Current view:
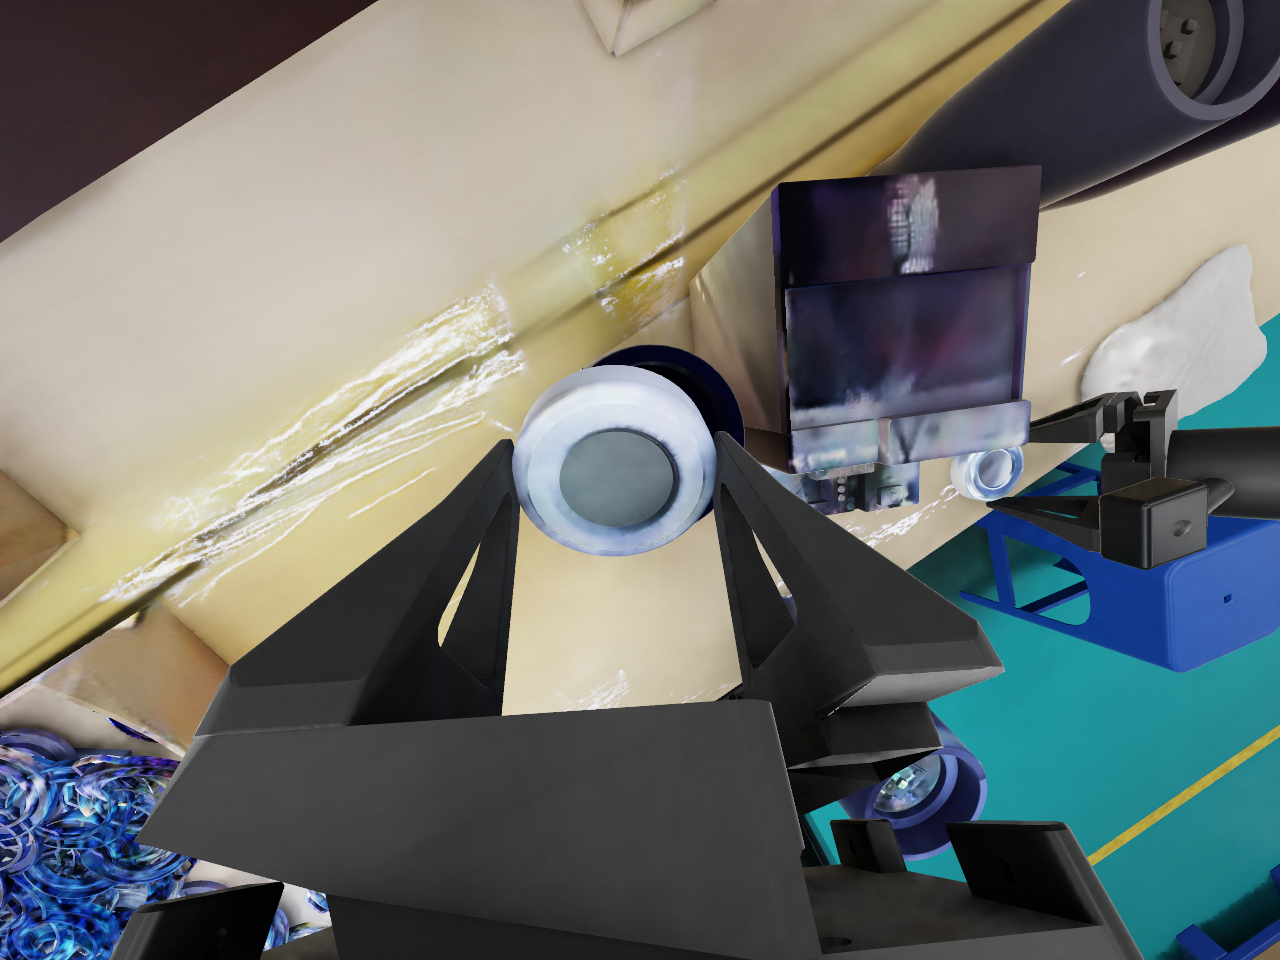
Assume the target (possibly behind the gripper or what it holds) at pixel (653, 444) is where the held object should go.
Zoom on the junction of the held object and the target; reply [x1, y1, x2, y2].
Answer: [340, 260, 800, 720]
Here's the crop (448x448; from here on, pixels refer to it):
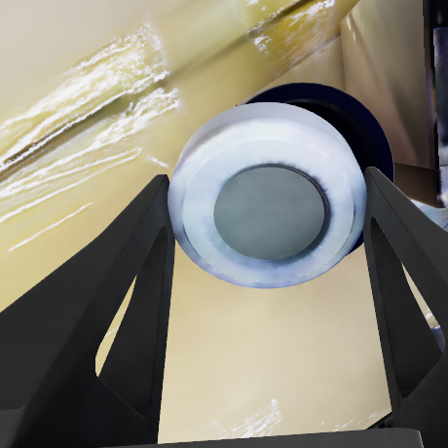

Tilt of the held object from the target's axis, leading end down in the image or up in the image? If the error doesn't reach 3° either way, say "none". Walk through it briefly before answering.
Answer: Leading end at [268, 192]
10 mm back along its center line: [269, 209]
If it were straight, that would be at [270, 197]
The difference has a component of 12.0 px down in the image
At about 3.24 px/mm, that's 12.0 / 3.24 = 3.7 mm
Its back end leans asin(3.7 / 10) = 22° that way, so its leading end points up in the image
Answer: up

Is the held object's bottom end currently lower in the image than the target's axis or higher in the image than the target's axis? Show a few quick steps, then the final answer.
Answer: Leading end at [268, 192], target at [305, 179]
Gap along the axis ≈ 27.3 mm
Pushed straight in, it lands at [263, 183]
Its miss has a component of 3.1 px down in the image
Scale that way ≈ 2.52 px/mm
Offset = 3.1 / 2.52 = 1.2 mm
Answer: lower

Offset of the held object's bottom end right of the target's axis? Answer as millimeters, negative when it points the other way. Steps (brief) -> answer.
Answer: Leading end at [268, 192], target at [305, 179]
Gap along the axis ≈ 27.3 mm
Pushed straight in, it lands at [263, 183]
Its miss has a component of 42.3 px left
Scale that way ≈ 2.51 px/mm
Offset = 42.3 / 2.51 = 16.9 mm
Answer: -16.9
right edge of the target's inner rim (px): [380, 178]
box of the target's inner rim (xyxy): [227, 99, 380, 254]
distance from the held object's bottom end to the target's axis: 16.9 mm
